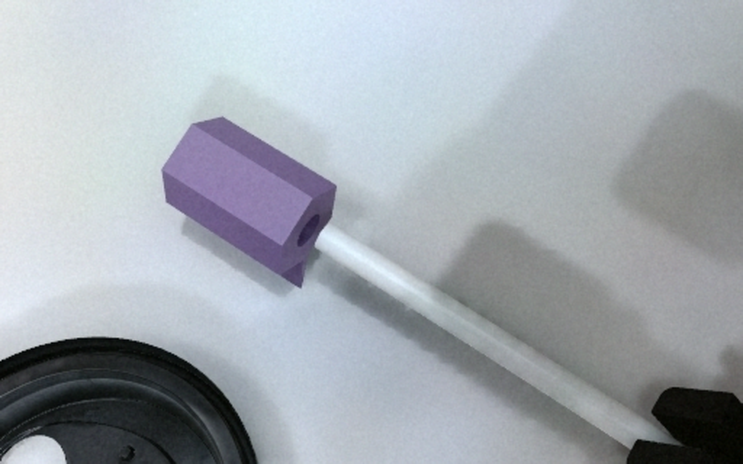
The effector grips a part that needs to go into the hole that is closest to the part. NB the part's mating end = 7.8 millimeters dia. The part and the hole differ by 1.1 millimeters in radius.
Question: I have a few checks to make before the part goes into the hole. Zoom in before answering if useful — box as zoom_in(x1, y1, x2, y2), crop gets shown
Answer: zoom_in(260, 150, 410, 300)
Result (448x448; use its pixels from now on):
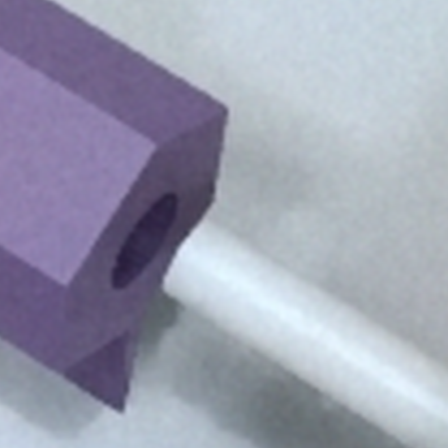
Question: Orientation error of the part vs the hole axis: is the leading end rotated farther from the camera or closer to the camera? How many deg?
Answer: closer, 1.5°
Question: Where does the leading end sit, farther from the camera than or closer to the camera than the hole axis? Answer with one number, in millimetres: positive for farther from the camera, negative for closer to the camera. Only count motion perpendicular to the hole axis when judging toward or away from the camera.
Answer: -1
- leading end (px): [187, 254]
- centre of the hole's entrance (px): [145, 240]
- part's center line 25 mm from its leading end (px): [429, 410]
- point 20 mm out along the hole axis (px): [335, 359]
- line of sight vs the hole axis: 73.4°
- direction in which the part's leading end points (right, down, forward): [-0.83, -0.52, 0.19]
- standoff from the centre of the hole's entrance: 4 mm
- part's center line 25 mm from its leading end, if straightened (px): [431, 406]
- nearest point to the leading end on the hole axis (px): [185, 266]
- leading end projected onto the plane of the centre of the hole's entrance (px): [146, 229]
